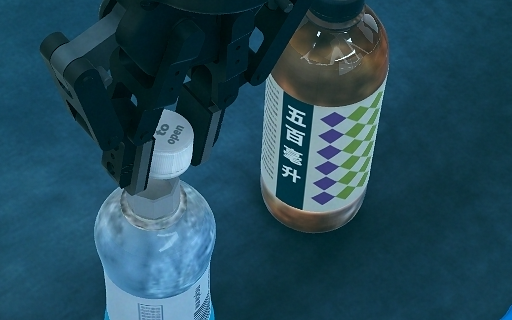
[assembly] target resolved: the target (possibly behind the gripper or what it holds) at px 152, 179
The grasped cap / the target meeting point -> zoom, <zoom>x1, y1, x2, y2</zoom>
<zoom>80, 80, 210, 210</zoom>
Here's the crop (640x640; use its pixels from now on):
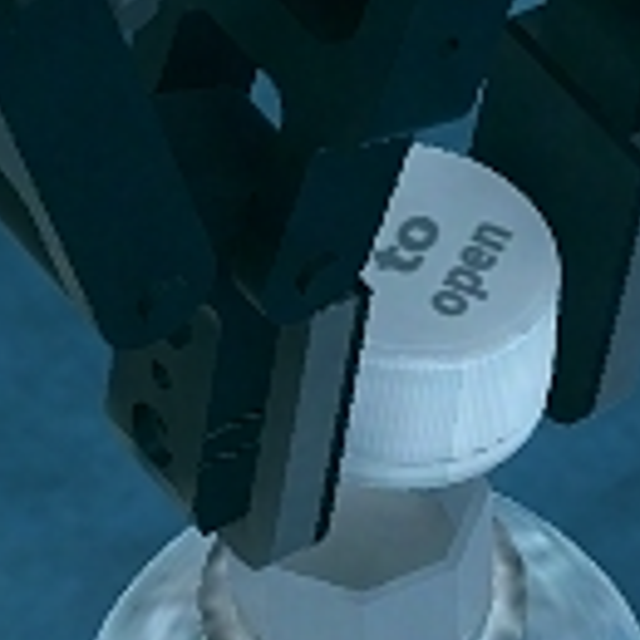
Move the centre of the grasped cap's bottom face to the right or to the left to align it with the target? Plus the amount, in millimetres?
left, 3 mm
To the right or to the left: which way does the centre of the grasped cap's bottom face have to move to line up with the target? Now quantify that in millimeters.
left, 3 mm
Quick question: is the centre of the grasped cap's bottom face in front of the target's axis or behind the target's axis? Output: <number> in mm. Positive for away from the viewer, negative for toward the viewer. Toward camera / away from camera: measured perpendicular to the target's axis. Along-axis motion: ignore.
+4
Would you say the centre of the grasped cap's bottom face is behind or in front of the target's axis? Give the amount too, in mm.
behind, 4 mm
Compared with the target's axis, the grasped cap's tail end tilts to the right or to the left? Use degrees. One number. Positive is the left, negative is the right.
-9
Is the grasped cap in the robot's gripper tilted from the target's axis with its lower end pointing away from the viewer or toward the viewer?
toward
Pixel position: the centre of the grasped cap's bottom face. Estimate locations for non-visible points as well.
(384, 370)
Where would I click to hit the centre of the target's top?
(357, 491)
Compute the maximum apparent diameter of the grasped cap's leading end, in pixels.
329 px
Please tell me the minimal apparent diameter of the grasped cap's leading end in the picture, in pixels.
234 px
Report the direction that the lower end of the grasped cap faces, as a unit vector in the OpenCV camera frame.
[-0.17, 0.68, 0.71]
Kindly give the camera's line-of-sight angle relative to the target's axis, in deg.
35°
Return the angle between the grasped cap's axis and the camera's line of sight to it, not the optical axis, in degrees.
44°
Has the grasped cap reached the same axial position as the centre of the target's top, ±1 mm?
no
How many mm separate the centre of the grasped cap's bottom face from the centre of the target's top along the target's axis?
15 mm
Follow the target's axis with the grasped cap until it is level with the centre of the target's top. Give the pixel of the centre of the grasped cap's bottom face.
(388, 459)
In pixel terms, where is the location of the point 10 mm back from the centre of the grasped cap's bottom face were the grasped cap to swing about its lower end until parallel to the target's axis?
(381, 307)
